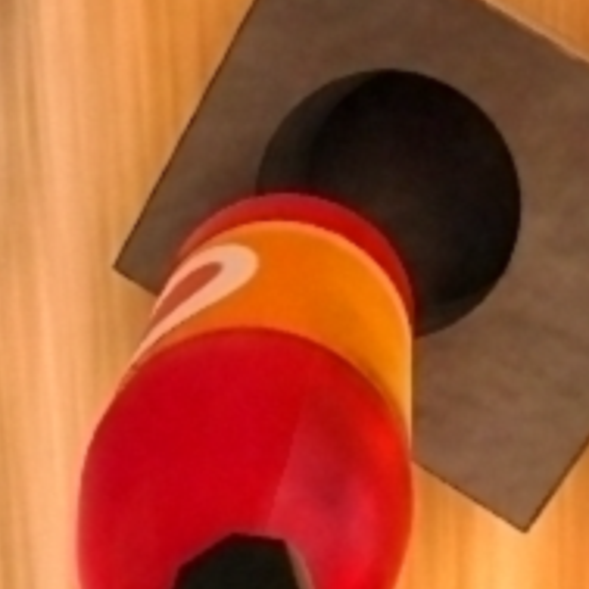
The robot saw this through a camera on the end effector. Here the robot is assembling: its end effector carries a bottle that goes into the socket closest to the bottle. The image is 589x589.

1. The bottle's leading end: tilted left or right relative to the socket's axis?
left
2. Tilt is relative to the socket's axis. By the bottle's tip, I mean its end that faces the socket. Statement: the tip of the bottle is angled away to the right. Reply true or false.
false
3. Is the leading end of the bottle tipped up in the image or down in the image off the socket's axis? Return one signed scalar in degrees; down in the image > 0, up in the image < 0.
-11
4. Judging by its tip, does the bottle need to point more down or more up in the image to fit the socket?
down
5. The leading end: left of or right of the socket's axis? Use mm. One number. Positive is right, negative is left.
-10.4
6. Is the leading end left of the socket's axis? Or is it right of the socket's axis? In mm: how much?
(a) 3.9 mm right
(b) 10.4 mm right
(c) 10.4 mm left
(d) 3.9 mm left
c
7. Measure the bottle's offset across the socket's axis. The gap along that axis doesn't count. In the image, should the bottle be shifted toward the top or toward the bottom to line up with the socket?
Toward the top
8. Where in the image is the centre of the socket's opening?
x=383, y=208
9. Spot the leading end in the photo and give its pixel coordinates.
x=288, y=310
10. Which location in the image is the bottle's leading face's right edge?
x=412, y=309
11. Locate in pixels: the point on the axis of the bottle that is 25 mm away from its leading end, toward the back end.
x=272, y=386
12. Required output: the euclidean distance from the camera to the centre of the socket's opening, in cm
20.0 cm
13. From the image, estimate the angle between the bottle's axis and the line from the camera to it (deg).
21
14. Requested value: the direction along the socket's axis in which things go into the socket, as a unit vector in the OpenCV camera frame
[0.28, -0.24, 0.93]
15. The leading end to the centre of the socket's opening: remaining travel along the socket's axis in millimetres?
Can't tell exactly from nearly end-on: roughly 0 to 16 mm. A look from the side would settle it.
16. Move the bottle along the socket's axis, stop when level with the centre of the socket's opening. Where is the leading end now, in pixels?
x=308, y=297
